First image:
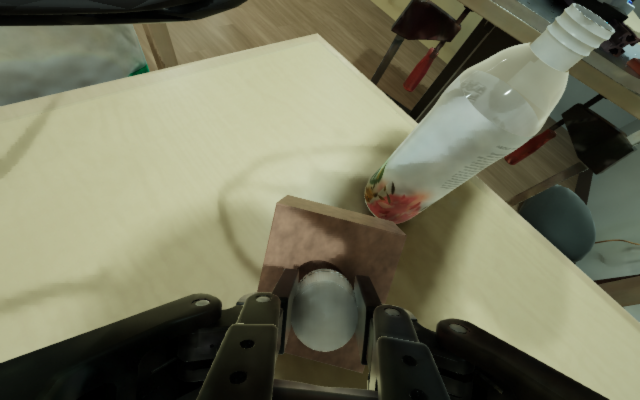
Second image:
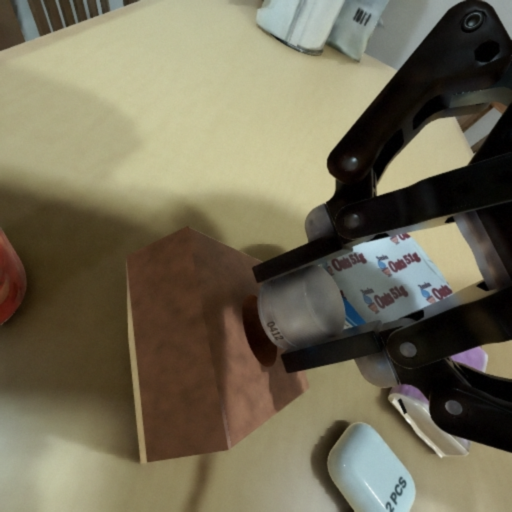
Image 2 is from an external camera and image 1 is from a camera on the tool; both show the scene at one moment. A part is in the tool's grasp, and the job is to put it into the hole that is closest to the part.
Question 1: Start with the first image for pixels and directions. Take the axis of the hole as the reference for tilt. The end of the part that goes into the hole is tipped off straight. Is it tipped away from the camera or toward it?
away
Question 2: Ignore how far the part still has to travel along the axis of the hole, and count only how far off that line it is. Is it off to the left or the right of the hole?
right
